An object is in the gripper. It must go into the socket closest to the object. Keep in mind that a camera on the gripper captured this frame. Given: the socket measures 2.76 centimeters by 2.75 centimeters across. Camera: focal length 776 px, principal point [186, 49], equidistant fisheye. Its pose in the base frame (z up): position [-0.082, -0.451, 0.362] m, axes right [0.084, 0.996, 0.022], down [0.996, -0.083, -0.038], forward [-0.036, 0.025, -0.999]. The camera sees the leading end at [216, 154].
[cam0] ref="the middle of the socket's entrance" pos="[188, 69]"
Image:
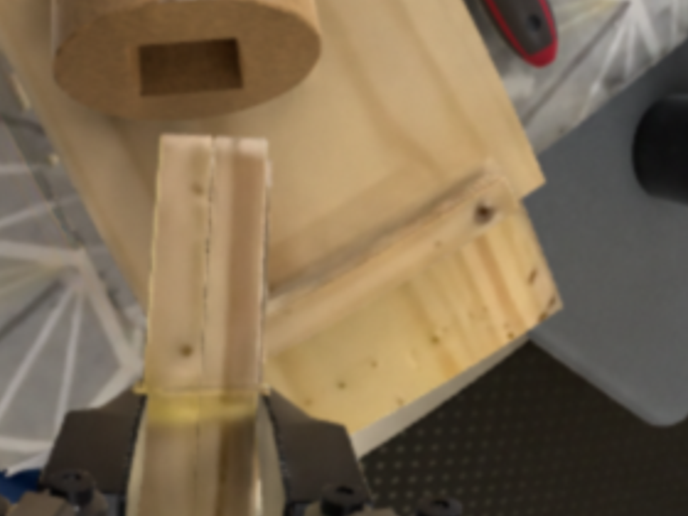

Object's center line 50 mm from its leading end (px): [205, 370]
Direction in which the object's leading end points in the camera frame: [0.06, -0.89, 0.46]
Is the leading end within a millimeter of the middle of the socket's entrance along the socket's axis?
No
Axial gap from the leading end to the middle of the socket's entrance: 2.03 cm
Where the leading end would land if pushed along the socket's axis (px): [208, 76]
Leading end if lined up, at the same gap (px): [196, 148]
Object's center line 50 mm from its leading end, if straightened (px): [239, 369]
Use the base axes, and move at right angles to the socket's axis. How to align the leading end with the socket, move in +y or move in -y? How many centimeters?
-y, 0.48 cm
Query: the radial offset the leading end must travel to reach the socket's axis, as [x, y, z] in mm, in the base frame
[-2.2, -4.8, 4.7]
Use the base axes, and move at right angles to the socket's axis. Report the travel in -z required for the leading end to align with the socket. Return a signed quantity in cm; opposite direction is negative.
-0.47
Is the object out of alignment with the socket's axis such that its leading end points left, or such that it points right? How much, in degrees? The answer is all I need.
Right, 8°
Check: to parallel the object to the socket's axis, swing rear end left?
No
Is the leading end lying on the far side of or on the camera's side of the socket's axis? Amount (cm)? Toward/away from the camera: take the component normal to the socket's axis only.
Far side, 0.54 cm
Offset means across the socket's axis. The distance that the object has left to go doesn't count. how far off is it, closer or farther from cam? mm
farther, 5.4 mm
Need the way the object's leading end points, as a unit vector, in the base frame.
[-0.90, 0.14, -0.42]
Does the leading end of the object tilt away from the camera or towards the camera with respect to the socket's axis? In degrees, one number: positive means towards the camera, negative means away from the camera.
0
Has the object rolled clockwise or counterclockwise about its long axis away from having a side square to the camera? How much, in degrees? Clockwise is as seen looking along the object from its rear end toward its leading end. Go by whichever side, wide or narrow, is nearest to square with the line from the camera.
Clockwise, 1°
